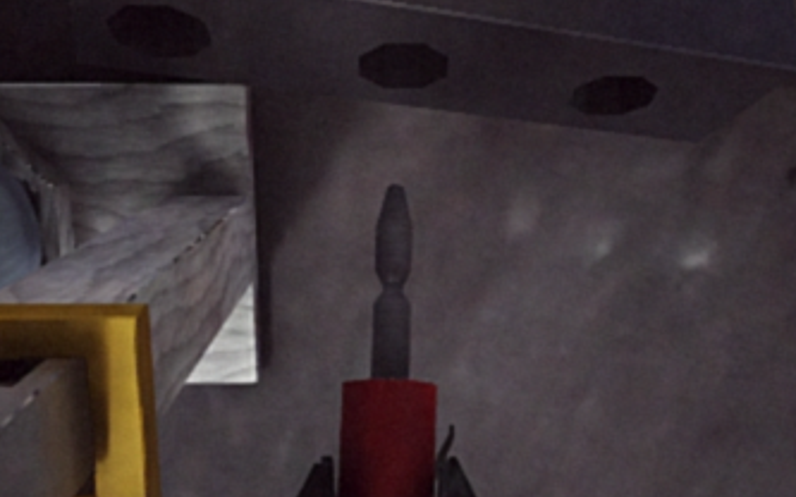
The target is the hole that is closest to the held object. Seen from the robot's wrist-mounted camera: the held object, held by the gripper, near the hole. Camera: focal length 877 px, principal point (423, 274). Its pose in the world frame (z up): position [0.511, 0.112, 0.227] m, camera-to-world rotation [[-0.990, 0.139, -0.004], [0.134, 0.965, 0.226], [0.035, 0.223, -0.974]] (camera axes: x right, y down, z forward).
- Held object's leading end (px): (395, 186)
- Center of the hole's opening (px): (403, 67)
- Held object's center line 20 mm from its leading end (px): (392, 306)
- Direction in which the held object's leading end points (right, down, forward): [0.02, -0.97, 0.26]
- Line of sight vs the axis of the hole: 61°
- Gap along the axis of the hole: 22 mm
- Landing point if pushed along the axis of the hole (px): (395, 63)
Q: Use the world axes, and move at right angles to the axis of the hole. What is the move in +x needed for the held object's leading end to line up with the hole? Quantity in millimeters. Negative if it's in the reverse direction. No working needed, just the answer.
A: -1
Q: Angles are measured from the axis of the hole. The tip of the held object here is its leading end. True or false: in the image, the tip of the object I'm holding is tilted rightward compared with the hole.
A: True
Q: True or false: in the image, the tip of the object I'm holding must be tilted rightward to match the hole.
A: False
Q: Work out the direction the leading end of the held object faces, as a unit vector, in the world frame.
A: [-0.16, -0.87, -0.47]
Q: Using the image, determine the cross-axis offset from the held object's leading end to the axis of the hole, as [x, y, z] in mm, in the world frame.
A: [-1.3, 0.7, -1.0]
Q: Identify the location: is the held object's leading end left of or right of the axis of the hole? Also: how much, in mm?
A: 1 mm left
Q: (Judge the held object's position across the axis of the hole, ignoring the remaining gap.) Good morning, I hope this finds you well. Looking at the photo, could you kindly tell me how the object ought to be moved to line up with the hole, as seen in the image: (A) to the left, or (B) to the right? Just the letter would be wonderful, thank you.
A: B
